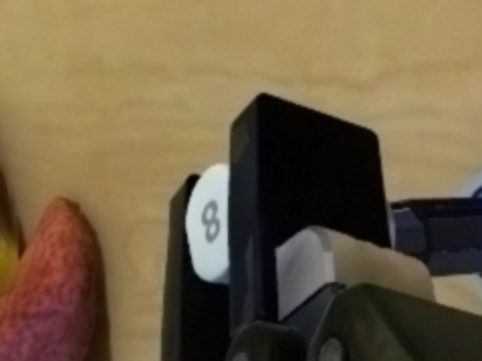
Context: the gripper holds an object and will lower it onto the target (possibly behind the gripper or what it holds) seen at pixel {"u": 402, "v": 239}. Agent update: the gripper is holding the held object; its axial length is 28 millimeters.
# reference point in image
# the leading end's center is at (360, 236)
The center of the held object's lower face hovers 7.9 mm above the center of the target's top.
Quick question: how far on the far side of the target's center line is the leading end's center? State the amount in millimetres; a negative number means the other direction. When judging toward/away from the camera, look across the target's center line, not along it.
1.5
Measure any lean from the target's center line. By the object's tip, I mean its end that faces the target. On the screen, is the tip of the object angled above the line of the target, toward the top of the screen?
No
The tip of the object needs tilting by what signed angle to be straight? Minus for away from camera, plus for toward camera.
-3°
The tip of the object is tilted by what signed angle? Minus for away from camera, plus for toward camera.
+3°
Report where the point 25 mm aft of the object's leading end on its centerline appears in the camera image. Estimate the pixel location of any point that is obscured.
(226, 222)
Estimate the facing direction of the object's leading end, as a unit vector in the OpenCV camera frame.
[0.85, 0.18, 0.50]
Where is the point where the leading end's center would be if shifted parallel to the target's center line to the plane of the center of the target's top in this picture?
(395, 234)
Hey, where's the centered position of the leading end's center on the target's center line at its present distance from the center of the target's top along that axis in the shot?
(367, 242)
